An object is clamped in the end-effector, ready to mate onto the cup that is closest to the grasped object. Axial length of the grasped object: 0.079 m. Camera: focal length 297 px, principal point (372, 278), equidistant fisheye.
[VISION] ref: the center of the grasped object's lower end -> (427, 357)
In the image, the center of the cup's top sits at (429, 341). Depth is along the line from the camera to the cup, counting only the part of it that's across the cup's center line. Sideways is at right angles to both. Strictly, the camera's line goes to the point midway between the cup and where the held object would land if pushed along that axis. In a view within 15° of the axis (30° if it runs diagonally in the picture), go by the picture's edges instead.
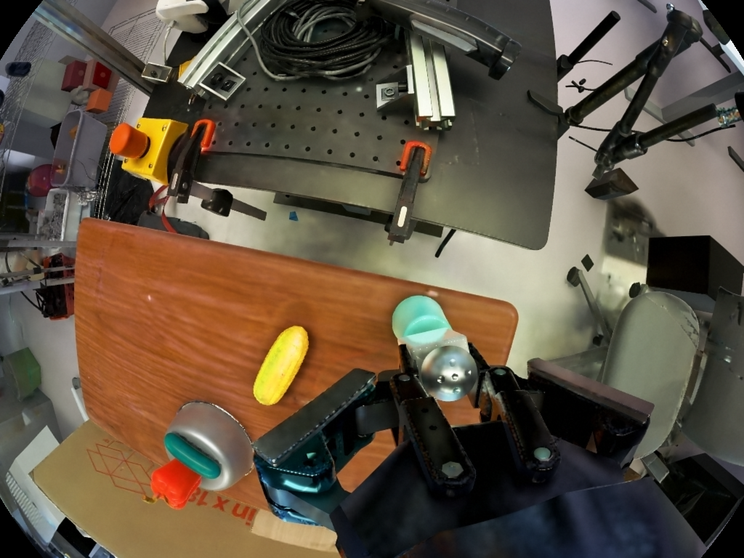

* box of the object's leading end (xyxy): [396, 326, 456, 387]
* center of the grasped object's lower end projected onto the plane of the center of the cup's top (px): (424, 350)
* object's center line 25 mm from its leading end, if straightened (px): (433, 370)
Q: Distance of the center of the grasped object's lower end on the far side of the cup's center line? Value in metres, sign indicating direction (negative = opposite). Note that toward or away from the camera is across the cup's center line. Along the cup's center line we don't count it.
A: 0.0045
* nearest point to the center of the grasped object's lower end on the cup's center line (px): (432, 347)
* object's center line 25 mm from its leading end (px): (433, 361)
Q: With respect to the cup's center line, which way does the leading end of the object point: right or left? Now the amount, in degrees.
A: 5.8 degrees left
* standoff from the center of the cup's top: 0.0156 m
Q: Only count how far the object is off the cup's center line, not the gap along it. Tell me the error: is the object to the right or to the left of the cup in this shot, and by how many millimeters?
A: To the left, 6.1 millimeters
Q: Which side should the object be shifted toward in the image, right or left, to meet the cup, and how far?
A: Right, 6.1 mm
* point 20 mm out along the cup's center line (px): (433, 349)
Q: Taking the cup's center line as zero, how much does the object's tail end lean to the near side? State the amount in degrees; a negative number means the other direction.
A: 11.5
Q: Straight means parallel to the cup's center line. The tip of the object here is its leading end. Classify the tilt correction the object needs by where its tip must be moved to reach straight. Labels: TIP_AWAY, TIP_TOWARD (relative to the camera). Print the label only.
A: TIP_TOWARD
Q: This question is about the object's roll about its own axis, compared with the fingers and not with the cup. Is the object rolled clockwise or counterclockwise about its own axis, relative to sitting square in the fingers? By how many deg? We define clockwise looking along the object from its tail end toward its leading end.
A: 11.0 degrees counterclockwise
